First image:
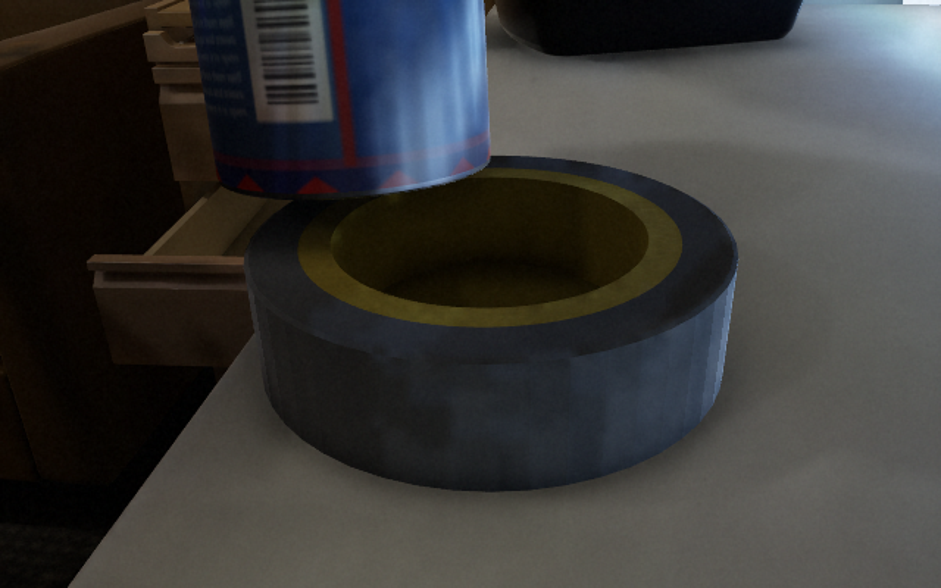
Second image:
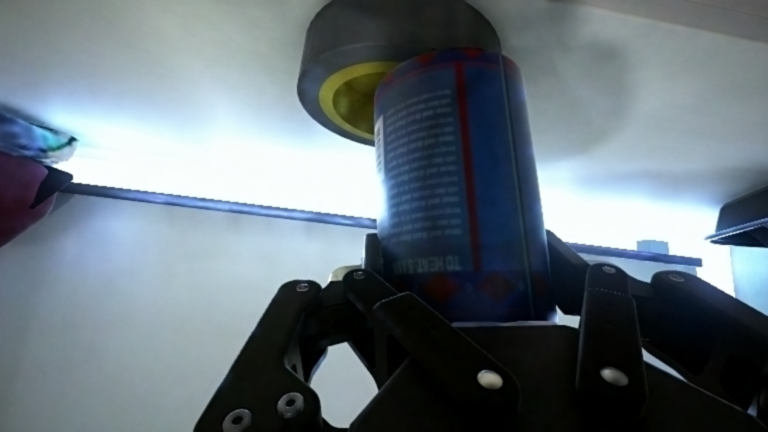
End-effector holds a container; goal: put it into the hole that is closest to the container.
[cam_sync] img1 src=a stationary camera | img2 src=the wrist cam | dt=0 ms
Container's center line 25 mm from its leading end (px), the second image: (449, 142)
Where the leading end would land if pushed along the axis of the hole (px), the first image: (359, 198)
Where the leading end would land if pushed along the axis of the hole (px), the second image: (447, 81)
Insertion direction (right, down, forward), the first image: [0.03, 0.88, 0.47]
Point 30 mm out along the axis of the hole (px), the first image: (486, 114)
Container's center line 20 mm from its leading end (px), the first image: (349, 93)
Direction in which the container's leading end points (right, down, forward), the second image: [-0.03, -0.97, 0.24]
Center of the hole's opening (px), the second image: (396, 111)
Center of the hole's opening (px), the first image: (488, 231)
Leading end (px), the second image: (446, 97)
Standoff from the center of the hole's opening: 0.009 m
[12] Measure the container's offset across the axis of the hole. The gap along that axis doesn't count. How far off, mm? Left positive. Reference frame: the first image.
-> 33 mm
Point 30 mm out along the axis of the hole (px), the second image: (391, 157)
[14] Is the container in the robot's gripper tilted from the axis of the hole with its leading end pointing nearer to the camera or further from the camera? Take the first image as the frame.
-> Nearer
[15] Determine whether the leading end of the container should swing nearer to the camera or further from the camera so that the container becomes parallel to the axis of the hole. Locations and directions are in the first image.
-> Further
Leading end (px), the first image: (356, 168)
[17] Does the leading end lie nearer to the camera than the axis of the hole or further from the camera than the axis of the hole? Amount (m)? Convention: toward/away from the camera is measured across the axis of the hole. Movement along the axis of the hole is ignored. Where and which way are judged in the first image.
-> 0.028 m further
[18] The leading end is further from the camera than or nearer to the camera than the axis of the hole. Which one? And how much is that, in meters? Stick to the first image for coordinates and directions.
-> 0.028 m further
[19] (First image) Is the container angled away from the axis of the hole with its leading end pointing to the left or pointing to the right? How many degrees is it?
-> 1 degree right
